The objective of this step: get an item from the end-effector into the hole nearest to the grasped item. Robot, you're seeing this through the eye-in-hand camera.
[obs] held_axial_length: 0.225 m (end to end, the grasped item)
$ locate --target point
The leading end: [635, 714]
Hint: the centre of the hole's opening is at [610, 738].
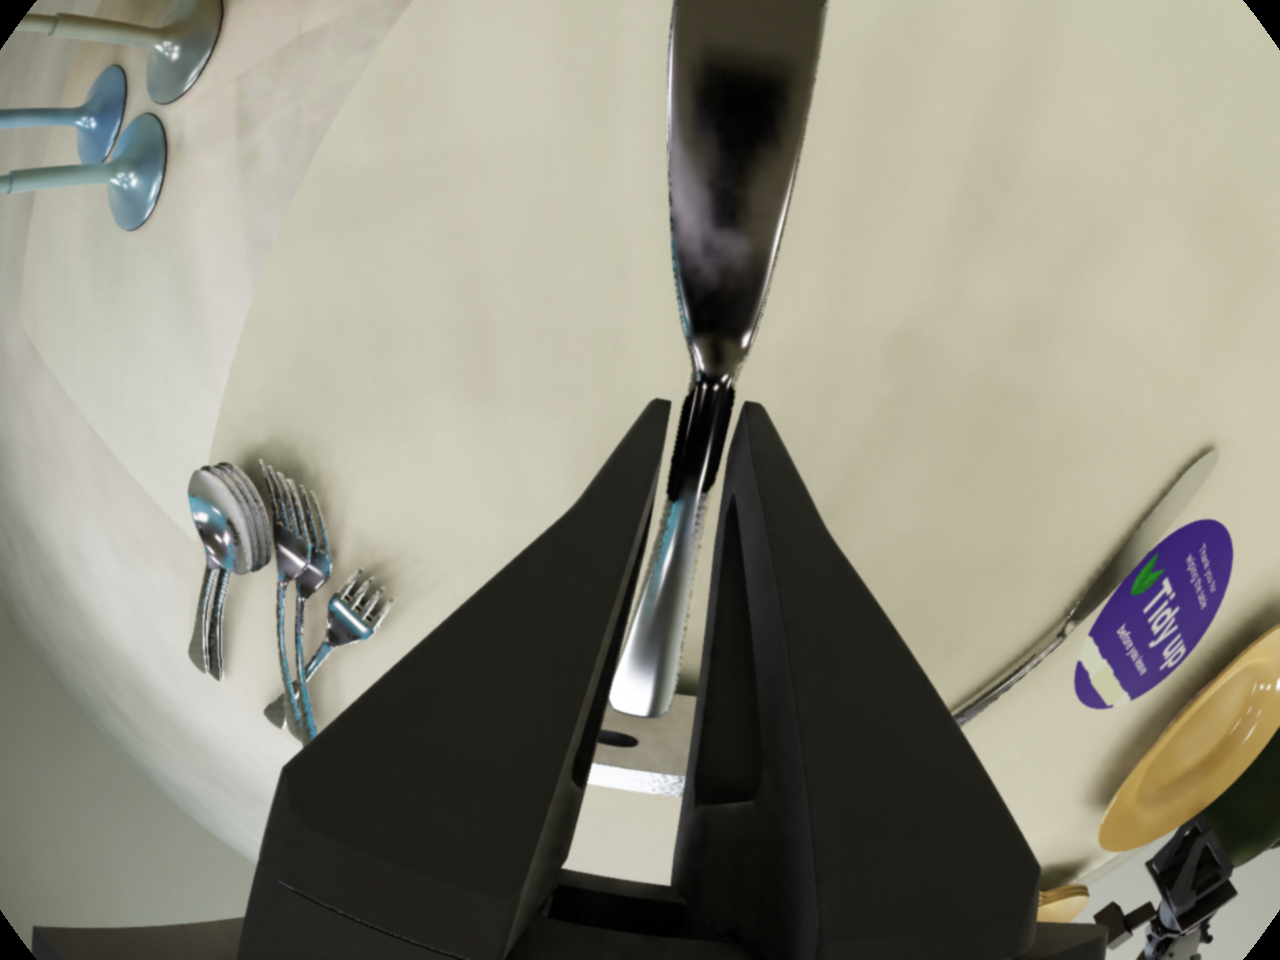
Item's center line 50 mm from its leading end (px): [658, 620]
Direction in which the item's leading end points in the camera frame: [-0.11, 0.78, 0.62]
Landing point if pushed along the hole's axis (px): [626, 751]
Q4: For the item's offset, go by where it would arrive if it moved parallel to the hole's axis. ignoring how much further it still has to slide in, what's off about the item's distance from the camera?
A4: it's too close
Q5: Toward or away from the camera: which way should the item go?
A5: Away from the camera
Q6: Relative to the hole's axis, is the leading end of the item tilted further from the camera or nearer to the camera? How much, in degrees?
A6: Nearer, 1 degree
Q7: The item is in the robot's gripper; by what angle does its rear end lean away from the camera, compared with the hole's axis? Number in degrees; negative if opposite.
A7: 1
